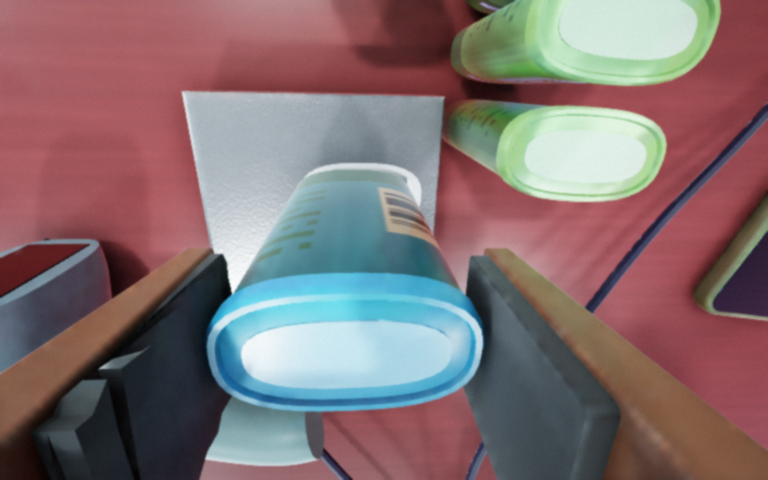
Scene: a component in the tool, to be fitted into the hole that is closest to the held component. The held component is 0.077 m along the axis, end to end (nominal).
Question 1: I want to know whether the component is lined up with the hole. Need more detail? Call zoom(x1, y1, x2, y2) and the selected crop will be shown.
zoom(170, 70, 530, 430)
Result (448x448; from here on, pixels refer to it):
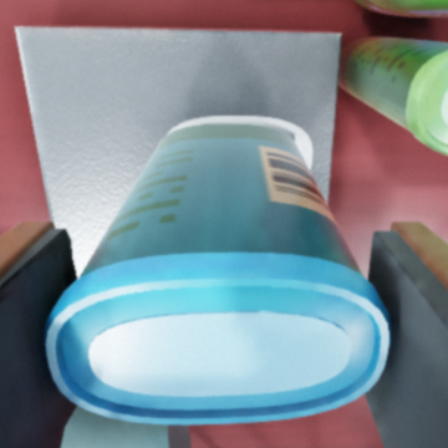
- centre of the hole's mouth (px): (238, 157)
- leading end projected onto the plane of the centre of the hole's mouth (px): (229, 146)
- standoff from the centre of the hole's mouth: 17 mm

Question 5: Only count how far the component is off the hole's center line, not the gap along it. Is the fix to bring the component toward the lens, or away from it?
Away from the lens, 4 mm.

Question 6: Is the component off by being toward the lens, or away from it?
Toward the lens, 4 mm.
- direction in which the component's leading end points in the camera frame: [-0.07, -0.39, 0.92]

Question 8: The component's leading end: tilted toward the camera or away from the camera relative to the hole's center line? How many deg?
0 degrees
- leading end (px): (228, 162)
